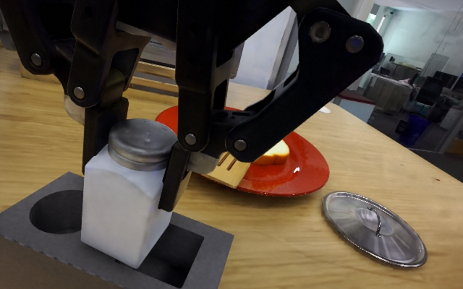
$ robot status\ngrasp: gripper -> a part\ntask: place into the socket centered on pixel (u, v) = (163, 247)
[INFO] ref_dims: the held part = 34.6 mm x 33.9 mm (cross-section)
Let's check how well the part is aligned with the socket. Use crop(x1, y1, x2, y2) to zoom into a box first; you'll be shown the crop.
crop(0, 10, 270, 280)
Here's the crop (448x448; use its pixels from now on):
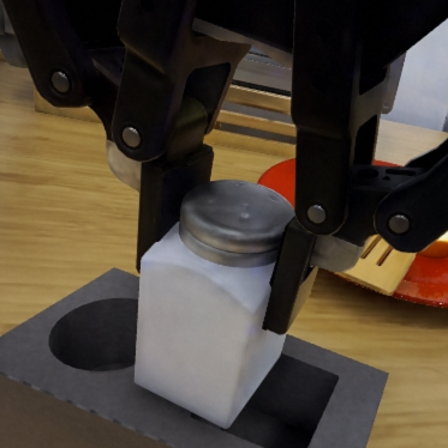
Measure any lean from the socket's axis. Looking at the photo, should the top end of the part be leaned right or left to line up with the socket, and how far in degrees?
Left, 1.9°
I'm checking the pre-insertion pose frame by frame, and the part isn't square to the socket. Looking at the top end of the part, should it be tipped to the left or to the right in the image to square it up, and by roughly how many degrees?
To the left, about 1.9°
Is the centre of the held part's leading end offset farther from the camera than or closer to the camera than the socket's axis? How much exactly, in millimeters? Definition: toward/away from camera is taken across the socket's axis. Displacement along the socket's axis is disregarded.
farther, 6.7 mm
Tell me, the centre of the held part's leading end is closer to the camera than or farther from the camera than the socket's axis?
farther
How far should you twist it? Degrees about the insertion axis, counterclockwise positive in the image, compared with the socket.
+2.3
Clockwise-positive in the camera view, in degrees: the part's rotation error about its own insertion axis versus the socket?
2.3°
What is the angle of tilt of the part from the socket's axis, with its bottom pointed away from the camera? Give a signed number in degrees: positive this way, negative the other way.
+4.3
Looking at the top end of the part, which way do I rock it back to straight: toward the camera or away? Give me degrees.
Away from the camera, 4.3°
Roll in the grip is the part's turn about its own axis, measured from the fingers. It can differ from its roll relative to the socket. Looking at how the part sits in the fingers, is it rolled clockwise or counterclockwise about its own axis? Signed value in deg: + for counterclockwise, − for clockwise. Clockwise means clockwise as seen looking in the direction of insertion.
-2.3
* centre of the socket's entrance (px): [272, 394]
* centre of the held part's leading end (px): [213, 368]
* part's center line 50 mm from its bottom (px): [234, 253]
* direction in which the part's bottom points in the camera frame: [-0.31, 0.82, 0.48]
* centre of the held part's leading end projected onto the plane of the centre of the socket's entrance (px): [212, 373]
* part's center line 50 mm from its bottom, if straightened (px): [230, 245]
